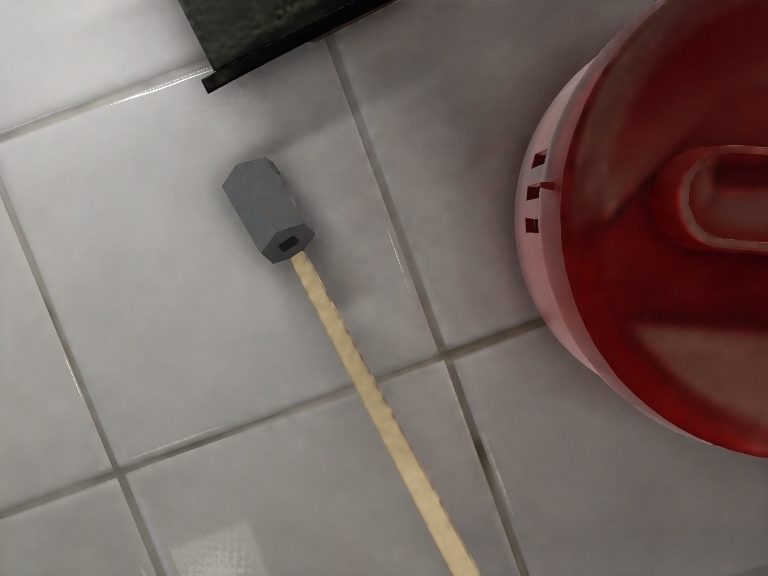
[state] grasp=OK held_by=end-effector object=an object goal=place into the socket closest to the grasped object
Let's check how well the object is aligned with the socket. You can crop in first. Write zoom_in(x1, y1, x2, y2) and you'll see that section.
zoom_in(240, 220, 380, 360)
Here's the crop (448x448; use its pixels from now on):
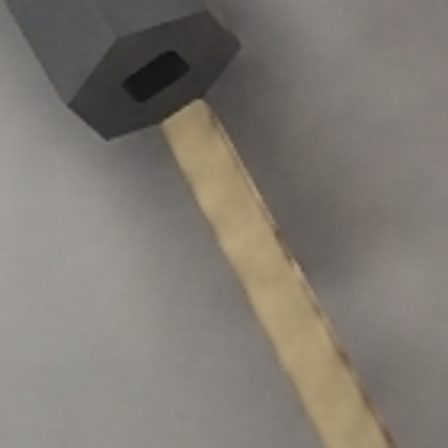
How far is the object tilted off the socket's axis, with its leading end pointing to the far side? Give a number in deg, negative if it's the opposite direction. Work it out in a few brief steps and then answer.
If it were straight, the object would be seen about 60° from end-on
It's seen about 45° from end-on
Its tail end leans 60 - 45 = 15° to the near side, so its leading end points to the far side
Answer: 15
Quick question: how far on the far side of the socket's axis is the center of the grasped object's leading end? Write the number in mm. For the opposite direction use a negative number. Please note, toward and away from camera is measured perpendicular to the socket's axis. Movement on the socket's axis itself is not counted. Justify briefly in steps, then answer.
Leading end at (189, 123), socket at (155, 76)
Gap along the axis ≈ 6.9 mm
Pushed straight in, it lands at (153, 64)
Its miss has a component of 11.8 px to the near side
Scale that way ≈ 6.15 px/mm
Offset = 11.8 / 6.15 = 1.9 mm
Answer: -1.9
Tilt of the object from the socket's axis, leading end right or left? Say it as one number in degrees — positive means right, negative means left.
2
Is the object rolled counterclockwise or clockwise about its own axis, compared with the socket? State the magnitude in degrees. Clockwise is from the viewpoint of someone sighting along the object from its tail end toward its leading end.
Unclear from this view: probably between 13° clockwise and 16° counterclockwise. A closer look or another angle would help.
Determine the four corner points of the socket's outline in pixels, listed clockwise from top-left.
(117, 84), (171, 47), (192, 69), (140, 105)
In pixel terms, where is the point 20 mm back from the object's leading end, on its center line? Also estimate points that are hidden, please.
(272, 280)
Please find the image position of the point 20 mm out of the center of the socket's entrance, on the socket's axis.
(261, 252)
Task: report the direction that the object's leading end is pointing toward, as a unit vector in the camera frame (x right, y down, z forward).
[-0.40, -0.65, 0.65]
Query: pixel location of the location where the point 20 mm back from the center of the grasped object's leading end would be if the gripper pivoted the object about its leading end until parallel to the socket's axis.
(299, 305)
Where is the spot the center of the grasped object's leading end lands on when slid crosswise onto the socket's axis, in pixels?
(191, 135)
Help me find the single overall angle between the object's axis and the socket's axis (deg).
15
